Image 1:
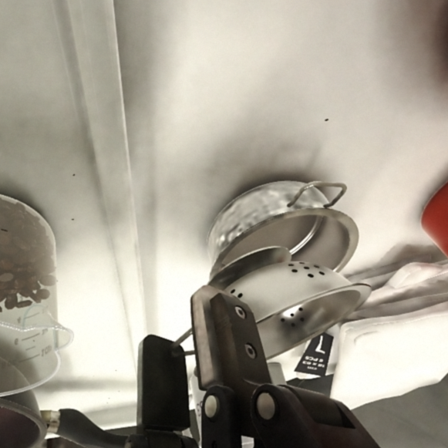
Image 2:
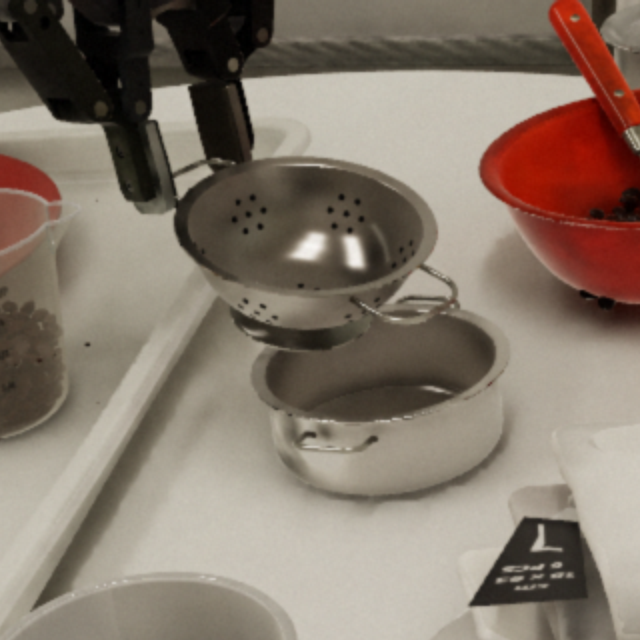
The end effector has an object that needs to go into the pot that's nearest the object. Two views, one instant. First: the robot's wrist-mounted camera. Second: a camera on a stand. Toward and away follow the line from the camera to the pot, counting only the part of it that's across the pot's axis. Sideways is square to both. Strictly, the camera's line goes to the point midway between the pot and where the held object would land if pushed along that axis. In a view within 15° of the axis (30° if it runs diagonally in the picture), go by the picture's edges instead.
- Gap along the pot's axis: 14.6 mm
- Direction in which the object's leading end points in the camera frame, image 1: [-0.37, -0.80, 0.47]
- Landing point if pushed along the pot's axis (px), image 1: [239, 258]
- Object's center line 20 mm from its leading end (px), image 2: [303, 267]
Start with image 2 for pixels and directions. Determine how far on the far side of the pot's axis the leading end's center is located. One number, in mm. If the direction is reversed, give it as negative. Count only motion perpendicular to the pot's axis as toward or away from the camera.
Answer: 22.4
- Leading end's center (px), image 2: [301, 310]
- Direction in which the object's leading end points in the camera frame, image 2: [-0.04, 0.79, 0.61]
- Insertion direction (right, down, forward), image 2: [0.13, 0.87, 0.47]
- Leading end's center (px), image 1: [246, 276]
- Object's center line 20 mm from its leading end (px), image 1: [263, 305]
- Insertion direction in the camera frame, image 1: [-0.18, -0.77, 0.61]
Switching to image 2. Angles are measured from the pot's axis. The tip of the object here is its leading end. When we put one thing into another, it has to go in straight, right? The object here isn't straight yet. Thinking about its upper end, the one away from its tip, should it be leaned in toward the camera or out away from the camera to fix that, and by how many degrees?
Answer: Out away from the camera, 10 degrees.
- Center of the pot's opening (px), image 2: [379, 359]
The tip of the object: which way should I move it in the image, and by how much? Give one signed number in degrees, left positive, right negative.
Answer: -9°
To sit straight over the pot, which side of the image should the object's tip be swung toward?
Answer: Right
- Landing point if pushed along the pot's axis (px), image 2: [306, 343]
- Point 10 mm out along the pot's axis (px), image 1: [288, 278]
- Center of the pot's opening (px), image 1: [282, 267]
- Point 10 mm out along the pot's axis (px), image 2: [376, 336]
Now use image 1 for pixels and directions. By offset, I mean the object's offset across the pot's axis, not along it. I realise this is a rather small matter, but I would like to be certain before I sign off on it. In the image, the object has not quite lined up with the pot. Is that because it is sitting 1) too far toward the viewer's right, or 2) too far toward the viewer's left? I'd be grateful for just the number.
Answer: 2
